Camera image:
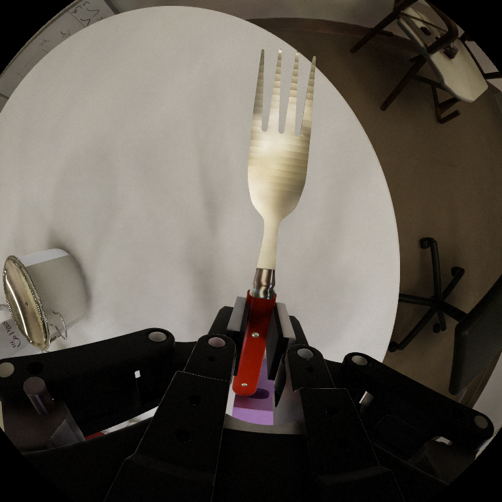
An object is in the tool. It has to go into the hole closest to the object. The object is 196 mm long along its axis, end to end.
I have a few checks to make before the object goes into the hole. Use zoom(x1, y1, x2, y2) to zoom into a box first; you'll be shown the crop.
zoom(190, 330, 290, 430)
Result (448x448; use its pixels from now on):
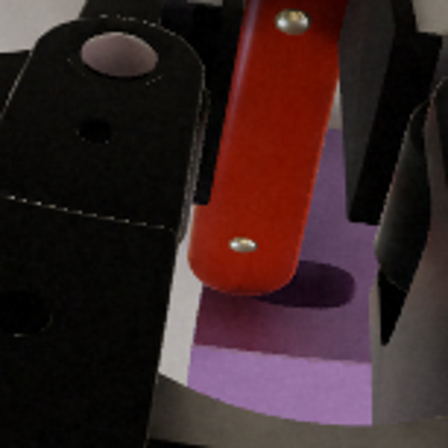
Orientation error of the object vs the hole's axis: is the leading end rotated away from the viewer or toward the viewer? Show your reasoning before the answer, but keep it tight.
If it were straight, the object would be seen about 41° from end-on
It's seen about 31° from end-on
Its rear end leans 41 - 31 = 10° toward the viewer, so its leading end points away from the viewer
Answer: away
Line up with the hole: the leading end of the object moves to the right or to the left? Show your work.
Leading end at (237, 284), hole at (297, 283)
Gap along the axis ≈ 0.5 mm
Pushed straight in, it lands at (237, 286)
Its miss has a component of 58.6 px to the left
Scale that way ≈ 6.07 px/mm
Offset = 58.6 / 6.07 = 9.7 mm
Answer: right
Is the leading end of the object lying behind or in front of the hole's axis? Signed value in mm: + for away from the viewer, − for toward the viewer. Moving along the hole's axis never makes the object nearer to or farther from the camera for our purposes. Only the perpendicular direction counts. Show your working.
Leading end at (237, 284), hole at (297, 283)
Gap along the axis ≈ 0.5 mm
Pushed straight in, it lands at (237, 286)
Its miss has a component of 13.2 px toward the viewer
Scale that way ≈ 4.22 px/mm
Offset = 13.2 / 4.22 = 3.1 mm
Answer: -3.1
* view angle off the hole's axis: 42°
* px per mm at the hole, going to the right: 6.0
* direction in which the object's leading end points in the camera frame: [-0.10, 0.93, 0.35]
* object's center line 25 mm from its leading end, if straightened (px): (255, 180)
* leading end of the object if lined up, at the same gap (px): (298, 281)
